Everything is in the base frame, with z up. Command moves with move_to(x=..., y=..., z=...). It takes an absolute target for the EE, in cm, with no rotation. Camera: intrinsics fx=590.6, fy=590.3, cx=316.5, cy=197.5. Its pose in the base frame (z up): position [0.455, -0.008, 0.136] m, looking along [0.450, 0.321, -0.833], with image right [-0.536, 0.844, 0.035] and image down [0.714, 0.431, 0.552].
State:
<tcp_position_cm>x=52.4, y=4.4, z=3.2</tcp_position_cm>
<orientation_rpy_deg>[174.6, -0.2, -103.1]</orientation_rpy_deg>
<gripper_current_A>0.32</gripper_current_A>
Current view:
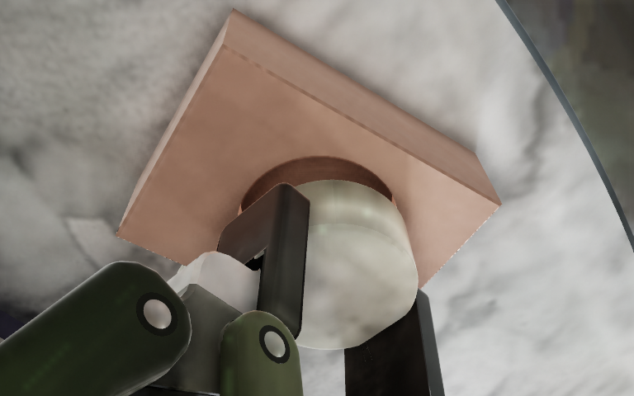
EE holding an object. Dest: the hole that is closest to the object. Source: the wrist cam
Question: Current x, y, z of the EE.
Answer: x=52.4, y=4.4, z=3.2

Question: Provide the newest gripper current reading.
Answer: 0.32 A
